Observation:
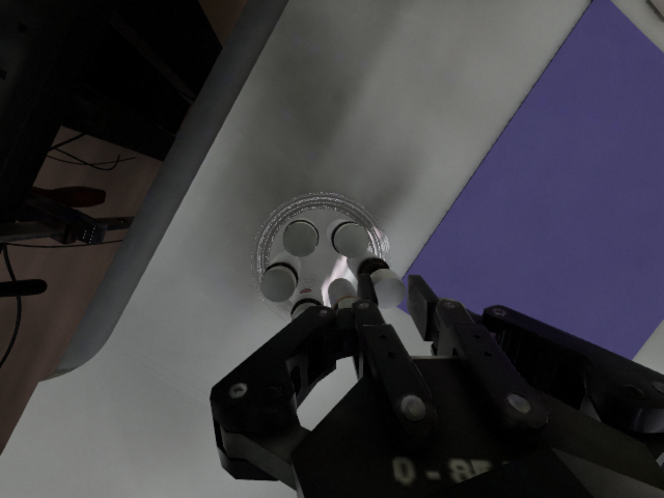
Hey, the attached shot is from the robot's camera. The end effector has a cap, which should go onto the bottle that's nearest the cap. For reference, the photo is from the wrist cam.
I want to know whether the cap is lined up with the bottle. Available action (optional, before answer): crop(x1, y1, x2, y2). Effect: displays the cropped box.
crop(320, 230, 430, 340)
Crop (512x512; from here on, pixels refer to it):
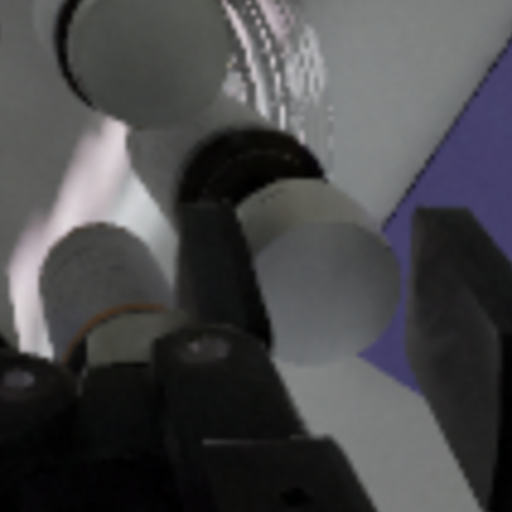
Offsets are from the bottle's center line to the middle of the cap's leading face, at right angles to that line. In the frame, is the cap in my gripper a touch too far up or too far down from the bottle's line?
down
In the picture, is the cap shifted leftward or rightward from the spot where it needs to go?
It's shifted rightward.
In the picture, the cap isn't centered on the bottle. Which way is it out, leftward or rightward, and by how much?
Rightward, 1.3 mm
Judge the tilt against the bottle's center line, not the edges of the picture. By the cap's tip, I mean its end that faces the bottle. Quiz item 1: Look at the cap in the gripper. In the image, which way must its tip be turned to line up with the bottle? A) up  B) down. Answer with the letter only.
B
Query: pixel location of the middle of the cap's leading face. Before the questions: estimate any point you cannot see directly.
(294, 246)
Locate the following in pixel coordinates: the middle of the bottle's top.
(269, 220)
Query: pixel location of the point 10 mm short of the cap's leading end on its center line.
(313, 282)
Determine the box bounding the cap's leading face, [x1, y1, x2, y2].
[220, 177, 368, 313]
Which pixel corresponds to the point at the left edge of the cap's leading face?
(219, 248)
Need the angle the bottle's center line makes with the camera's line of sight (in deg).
19°
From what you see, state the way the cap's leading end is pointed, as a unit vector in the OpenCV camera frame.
[-0.08, -0.34, 0.94]
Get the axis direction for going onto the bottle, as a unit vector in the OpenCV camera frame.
[-0.08, -0.13, 0.99]
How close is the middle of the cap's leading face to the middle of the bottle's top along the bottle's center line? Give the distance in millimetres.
9.2 mm
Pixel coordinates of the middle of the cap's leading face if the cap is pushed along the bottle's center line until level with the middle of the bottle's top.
(277, 230)
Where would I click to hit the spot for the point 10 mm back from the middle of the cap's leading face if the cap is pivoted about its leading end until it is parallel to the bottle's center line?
(314, 266)
